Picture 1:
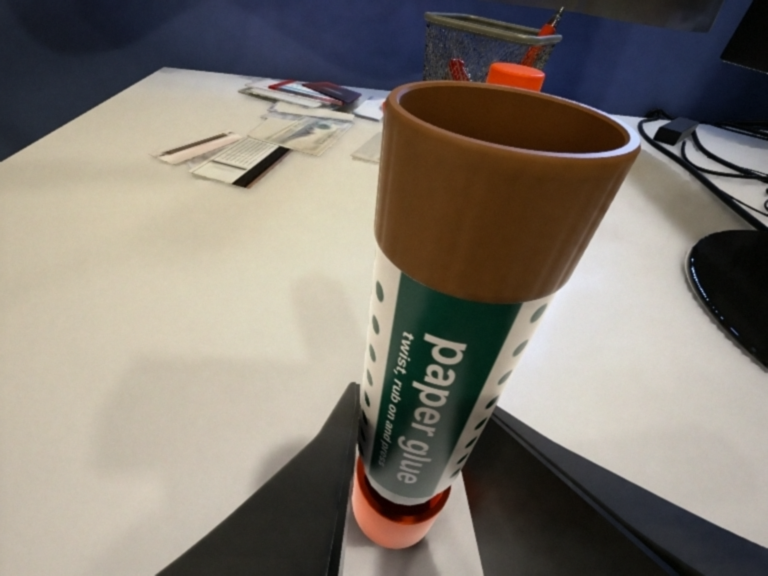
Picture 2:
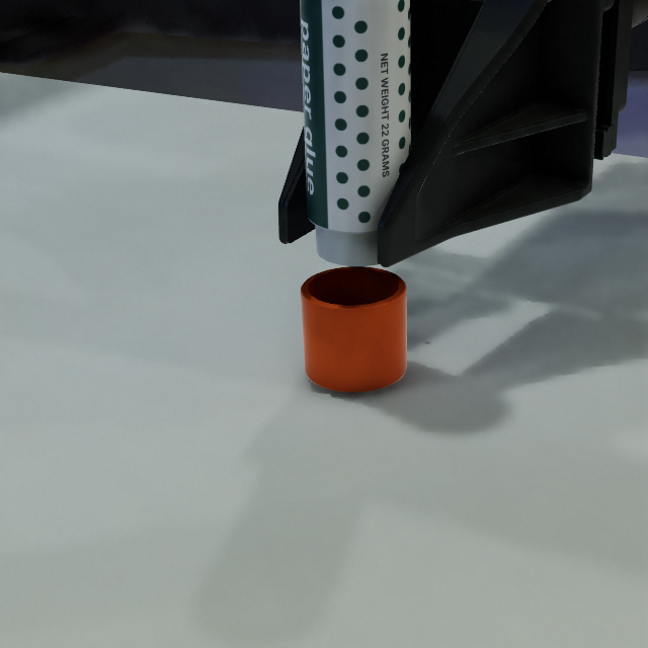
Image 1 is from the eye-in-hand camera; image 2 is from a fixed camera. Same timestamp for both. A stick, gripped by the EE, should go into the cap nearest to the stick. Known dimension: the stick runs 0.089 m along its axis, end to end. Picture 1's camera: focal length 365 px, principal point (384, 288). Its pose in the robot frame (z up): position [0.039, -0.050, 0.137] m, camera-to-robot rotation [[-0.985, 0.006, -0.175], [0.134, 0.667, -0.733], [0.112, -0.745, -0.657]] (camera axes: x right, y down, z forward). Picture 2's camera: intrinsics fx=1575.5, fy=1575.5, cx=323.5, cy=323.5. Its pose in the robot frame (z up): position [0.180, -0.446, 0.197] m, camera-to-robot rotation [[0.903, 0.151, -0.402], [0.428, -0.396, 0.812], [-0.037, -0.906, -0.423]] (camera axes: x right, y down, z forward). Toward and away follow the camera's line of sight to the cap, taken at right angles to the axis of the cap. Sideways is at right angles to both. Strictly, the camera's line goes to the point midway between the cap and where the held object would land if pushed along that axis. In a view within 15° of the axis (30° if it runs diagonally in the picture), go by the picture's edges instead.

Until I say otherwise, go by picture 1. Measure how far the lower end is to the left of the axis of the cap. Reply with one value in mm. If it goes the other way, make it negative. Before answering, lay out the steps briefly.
Lower end at (405, 458), cap at (404, 469)
Gap along the axis ≈ 10.8 mm
Pushed straight in, it lands at (400, 474)
Its miss has a component of 2.7 px to the left
Scale that way ≈ 3.48 px/mm
Offset = 2.7 / 3.48 = 0.8 mm
=> 0.8
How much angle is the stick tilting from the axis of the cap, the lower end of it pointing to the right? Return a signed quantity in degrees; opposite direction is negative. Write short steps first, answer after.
Lower end at (405, 458)
50 mm back along its center line: (441, 336)
If it were straight, that would be at (446, 339)
The difference has a component of 5.5 px to the left
At about 5.53 px/mm, that's 5.5 / 5.53 = 1.0 mm
Its back end leans asin(1.0 / 50) = 1° that way, so its lower end points to the right
=> 1
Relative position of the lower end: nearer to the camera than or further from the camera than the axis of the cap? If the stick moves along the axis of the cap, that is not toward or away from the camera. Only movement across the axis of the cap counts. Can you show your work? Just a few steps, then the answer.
Picture 1: lower end at (405, 458), cap at (404, 469)
Picture 2: lower end at (359, 248), cap at (353, 286)
Let g be the gap along the axis, d the offset away from picture 1's camera, and s the offset to the right in picture 1
s ≈ -0.8 mm
In picture 1 it looks 2.6 mm out along the axis: 0.41 g + 0.91 d + 0.01 s = 2.6
In picture 2 it looks 10.1 mm out along the axis: 0.92 g - 0.23 d + 0.33 s = 10.1
Solving: g = 10.8 mm, d = -2.0 mm
=> Nearer
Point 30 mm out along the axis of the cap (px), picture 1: (423, 417)
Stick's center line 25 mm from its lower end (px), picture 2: (358, 160)
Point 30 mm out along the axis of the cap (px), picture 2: (350, 182)
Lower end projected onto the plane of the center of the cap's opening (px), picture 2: (360, 285)
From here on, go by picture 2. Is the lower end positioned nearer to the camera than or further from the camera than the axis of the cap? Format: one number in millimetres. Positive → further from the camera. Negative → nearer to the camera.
0.5
